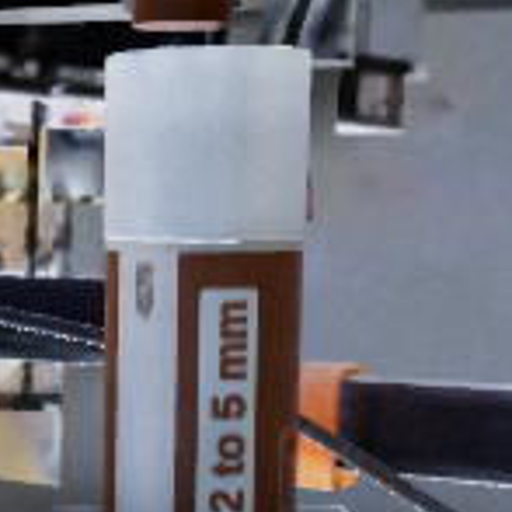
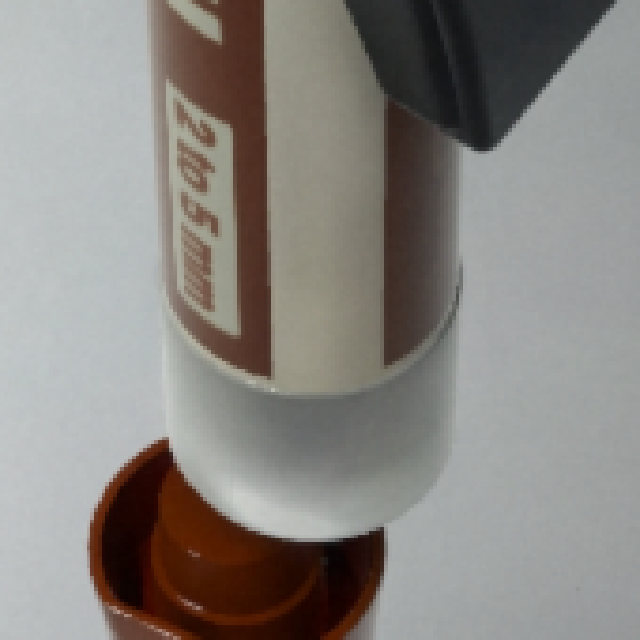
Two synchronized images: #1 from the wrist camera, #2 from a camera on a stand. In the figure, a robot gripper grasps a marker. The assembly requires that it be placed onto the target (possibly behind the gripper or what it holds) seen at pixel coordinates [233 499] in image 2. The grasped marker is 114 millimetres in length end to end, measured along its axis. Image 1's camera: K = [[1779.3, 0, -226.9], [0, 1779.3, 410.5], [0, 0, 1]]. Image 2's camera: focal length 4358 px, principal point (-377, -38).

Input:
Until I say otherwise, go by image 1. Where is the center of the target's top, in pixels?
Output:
(182, 26)
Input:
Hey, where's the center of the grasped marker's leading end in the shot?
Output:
(207, 53)
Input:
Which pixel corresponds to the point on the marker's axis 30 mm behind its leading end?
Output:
(200, 387)
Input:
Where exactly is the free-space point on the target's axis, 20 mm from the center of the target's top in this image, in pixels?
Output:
(174, 242)
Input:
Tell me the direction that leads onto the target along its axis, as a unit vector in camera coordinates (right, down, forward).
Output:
[0.01, -0.99, -0.11]
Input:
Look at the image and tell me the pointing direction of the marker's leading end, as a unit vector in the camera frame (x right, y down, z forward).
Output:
[-0.01, -0.99, -0.12]
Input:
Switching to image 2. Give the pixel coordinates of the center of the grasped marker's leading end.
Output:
(310, 419)
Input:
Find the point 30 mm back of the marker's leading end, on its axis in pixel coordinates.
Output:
(307, 133)
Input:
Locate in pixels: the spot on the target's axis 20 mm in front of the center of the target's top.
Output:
(221, 315)
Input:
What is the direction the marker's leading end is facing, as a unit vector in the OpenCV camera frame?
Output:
[0.13, 0.62, 0.77]
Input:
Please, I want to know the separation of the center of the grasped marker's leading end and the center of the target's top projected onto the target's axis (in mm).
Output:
3 mm
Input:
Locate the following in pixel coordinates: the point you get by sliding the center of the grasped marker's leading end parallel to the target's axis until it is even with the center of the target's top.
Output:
(311, 446)
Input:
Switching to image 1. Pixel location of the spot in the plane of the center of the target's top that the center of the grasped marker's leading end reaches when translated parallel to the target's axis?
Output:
(208, 19)
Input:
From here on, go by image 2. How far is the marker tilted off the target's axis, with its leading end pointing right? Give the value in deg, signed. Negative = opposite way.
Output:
-1
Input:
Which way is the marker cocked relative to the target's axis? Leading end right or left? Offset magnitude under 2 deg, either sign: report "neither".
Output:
neither
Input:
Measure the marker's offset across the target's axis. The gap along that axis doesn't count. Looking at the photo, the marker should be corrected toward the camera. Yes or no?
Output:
Yes
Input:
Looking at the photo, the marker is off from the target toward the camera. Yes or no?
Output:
No
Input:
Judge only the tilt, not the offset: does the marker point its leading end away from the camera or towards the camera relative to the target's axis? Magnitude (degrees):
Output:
Away, 1 deg
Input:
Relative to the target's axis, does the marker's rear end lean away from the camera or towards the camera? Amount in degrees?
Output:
Towards, 1 deg
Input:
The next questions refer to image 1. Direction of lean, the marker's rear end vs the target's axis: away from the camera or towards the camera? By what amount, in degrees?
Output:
0 deg
